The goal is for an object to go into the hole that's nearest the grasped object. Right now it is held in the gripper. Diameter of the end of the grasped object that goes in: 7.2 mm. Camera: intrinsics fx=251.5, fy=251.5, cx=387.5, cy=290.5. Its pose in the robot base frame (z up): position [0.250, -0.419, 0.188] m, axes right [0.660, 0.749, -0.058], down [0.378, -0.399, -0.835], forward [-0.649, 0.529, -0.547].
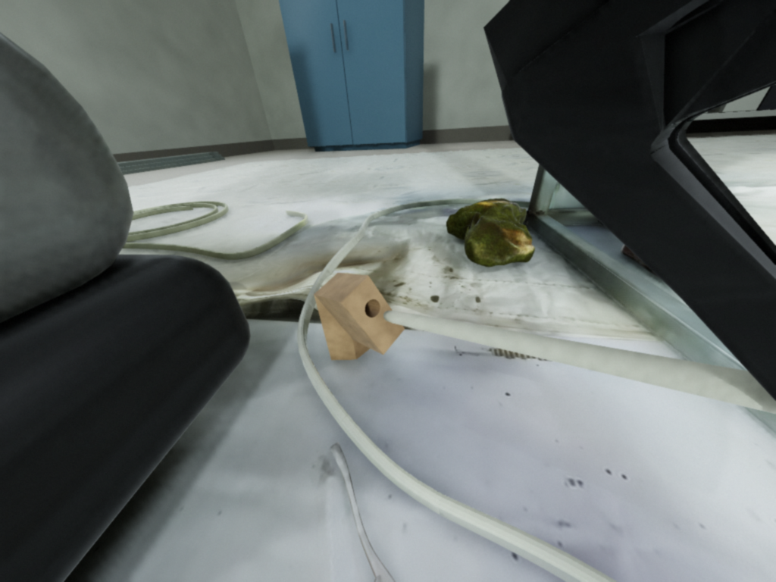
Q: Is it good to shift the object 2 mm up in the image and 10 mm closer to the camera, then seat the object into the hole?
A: No. Swing the object's rear end 3.0° down in the image, pivoting on its leading end. Then make that move, and slide it straight in.

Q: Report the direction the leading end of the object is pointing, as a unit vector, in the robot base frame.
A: [-0.93, -0.01, -0.36]

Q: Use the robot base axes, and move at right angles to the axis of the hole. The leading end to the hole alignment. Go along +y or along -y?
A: -y

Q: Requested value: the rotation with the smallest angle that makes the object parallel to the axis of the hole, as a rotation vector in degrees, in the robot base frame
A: [0, 3, -1]

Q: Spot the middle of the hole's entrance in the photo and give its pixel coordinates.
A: (372, 308)

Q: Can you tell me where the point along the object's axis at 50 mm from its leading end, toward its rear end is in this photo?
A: (454, 329)

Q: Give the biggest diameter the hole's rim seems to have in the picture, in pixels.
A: 19 px

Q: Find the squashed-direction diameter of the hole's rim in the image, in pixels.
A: 15 px

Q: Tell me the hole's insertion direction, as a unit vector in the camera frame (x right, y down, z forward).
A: [-0.61, -0.10, 0.79]

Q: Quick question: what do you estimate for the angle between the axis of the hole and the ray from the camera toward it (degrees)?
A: 35.6°

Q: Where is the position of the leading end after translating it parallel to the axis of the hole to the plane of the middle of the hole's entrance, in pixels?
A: (384, 314)

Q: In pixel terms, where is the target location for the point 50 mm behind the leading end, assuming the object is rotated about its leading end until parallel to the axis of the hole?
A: (455, 335)
